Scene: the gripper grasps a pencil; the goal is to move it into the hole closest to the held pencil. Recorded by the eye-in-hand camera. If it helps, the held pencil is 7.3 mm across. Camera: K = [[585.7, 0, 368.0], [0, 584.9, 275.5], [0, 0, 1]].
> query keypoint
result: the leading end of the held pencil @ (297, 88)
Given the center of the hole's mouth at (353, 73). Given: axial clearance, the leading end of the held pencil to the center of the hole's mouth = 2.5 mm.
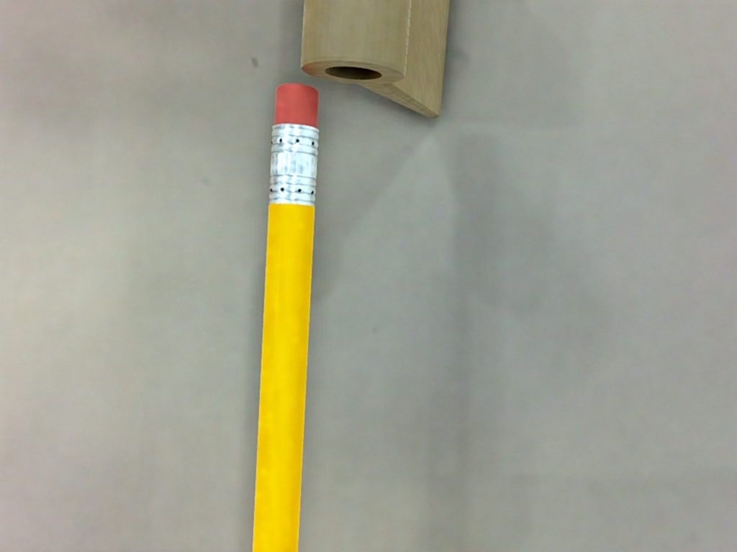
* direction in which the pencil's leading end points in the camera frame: [0.05, -1.00, -0.04]
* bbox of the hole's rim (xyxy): [324, 66, 382, 79]
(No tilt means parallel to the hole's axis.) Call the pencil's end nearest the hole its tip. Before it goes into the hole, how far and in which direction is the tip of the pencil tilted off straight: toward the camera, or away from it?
5° away from the camera
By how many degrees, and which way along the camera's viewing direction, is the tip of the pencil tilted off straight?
5° away from the camera
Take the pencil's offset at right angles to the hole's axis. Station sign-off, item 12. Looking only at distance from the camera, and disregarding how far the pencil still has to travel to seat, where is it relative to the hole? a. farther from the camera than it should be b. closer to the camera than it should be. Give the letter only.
a
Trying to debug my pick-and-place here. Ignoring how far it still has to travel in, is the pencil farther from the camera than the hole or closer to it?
Farther
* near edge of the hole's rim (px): (354, 66)
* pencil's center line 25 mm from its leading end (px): (289, 247)
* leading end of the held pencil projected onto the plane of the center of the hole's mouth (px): (298, 72)
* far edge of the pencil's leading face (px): (298, 94)
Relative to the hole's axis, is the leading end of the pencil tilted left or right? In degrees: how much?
1 degree left
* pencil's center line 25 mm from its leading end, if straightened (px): (289, 246)
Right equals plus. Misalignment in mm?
-8 mm
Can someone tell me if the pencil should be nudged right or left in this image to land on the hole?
It should be nudged right.
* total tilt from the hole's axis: 5 degrees
